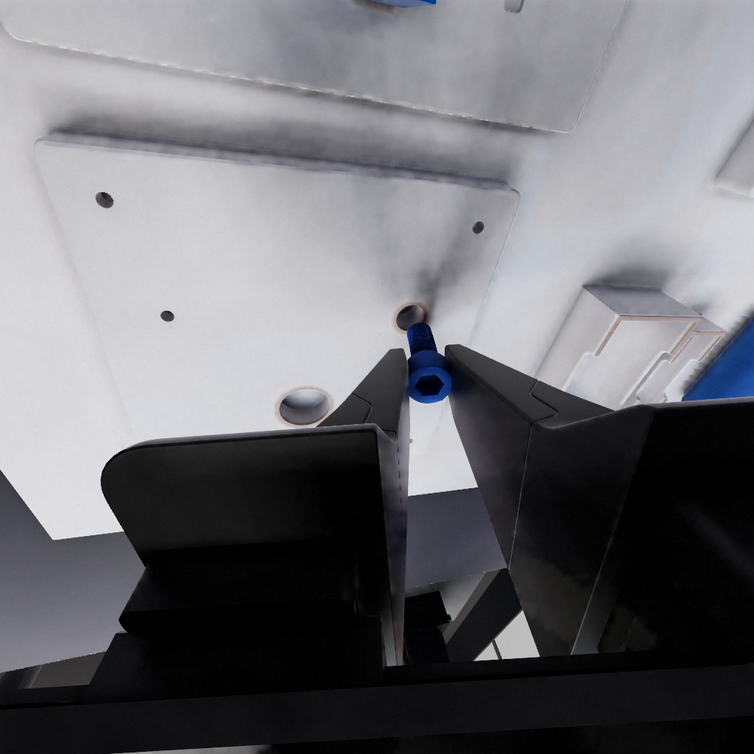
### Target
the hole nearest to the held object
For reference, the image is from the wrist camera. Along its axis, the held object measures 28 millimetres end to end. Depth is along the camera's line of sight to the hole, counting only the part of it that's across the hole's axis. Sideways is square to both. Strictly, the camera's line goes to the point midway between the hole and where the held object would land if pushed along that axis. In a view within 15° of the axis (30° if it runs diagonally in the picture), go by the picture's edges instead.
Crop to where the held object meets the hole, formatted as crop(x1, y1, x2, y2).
crop(370, 290, 500, 420)
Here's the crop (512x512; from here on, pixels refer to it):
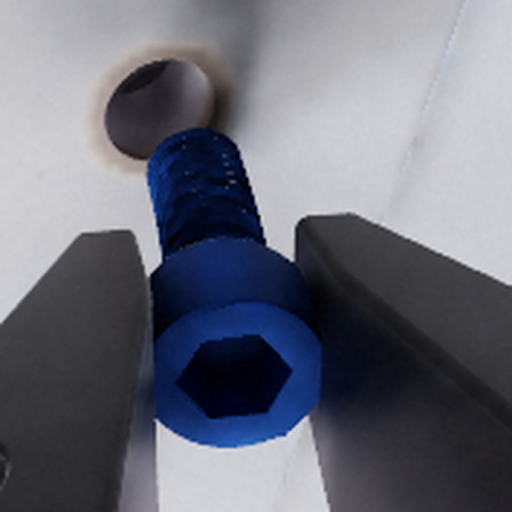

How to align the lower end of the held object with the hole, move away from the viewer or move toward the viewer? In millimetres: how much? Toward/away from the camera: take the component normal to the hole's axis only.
toward, 5 mm

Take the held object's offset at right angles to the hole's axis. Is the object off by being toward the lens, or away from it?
Away from the lens, 5 mm.

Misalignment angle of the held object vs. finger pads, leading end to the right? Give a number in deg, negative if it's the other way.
1

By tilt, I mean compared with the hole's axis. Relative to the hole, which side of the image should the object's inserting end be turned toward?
Left

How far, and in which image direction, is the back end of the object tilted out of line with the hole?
8° to the left

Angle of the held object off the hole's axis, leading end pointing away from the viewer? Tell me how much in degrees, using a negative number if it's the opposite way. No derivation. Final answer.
11

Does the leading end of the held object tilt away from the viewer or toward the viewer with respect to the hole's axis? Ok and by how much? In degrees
away, 11°

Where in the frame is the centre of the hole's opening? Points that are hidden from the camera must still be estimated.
(159, 112)

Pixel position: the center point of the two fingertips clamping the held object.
(197, 295)

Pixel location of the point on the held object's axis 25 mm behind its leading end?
(229, 349)

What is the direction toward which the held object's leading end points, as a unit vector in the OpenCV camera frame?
[-0.01, -0.59, 0.81]

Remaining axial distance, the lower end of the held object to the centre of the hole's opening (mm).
2 mm

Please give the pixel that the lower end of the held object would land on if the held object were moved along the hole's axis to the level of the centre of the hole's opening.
(186, 153)
